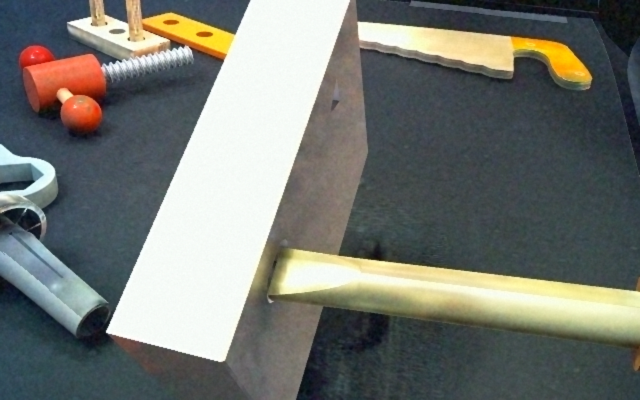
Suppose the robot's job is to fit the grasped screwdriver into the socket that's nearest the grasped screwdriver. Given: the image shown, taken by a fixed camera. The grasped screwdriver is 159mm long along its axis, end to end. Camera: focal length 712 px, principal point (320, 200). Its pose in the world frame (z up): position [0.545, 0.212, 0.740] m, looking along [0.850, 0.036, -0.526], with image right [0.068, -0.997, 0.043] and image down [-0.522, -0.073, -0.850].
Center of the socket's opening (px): (278, 271)
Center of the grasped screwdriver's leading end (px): (275, 273)
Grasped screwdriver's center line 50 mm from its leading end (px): (501, 302)
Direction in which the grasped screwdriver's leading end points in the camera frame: [-0.95, -0.09, 0.29]
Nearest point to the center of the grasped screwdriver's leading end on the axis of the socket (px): (282, 272)
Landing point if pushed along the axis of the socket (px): (270, 272)
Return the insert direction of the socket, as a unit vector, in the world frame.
[0.22, 0.98, 0.00]
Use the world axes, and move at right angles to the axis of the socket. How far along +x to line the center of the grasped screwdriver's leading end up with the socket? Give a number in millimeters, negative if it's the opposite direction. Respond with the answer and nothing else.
5.1
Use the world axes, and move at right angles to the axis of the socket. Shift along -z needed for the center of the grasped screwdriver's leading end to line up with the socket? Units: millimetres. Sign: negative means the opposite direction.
3.3
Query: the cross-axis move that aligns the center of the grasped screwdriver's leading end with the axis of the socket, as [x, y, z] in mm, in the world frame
[5.1, -1.1, -3.3]
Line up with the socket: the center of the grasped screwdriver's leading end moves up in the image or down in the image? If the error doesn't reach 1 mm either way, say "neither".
neither
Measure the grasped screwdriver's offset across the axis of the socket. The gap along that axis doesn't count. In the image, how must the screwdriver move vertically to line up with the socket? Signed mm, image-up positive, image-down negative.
+0.7 mm
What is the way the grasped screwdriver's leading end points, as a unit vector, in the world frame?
[0.23, 0.97, -0.11]
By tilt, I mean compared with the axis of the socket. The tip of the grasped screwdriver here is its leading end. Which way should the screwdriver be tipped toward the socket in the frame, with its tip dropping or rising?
rising
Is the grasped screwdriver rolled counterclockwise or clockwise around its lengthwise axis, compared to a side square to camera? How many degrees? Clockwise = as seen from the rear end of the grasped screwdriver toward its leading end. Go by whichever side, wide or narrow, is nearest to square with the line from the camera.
Clockwise, 24°
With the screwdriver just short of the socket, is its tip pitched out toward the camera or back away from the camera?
Back away from the camera
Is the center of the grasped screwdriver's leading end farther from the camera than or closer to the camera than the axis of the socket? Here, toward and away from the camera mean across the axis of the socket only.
Closer
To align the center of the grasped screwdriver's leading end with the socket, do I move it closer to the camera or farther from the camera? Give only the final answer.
Farther
